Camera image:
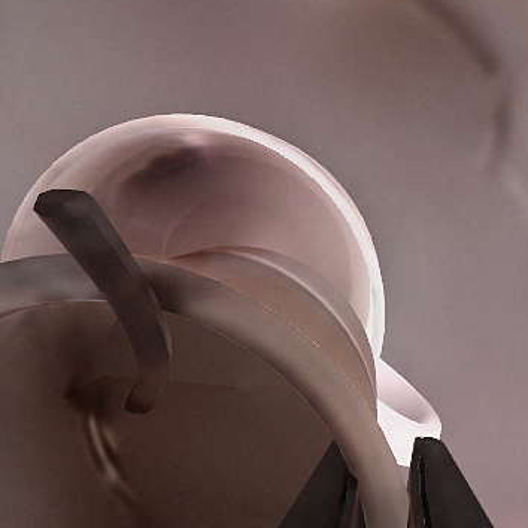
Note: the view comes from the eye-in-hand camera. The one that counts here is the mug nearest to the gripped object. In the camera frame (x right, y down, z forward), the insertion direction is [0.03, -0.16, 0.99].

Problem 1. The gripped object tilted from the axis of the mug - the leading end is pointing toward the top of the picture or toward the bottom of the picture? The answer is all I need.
down
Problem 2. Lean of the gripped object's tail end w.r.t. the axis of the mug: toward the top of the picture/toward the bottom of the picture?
up
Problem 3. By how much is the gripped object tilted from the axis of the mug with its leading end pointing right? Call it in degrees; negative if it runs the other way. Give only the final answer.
-1
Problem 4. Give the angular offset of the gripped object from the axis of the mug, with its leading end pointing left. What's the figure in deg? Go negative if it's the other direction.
+1
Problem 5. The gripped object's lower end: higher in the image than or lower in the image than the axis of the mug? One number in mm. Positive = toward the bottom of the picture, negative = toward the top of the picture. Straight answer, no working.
+16.9
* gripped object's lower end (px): (237, 383)
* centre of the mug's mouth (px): (189, 313)
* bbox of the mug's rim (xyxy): [6, 125, 372, 485]
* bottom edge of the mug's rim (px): (197, 486)
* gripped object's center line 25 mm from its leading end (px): (211, 418)
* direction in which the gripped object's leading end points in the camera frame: [0.01, -0.08, 1.00]
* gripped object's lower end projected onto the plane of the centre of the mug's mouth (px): (242, 376)
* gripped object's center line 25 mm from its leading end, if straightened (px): (209, 426)
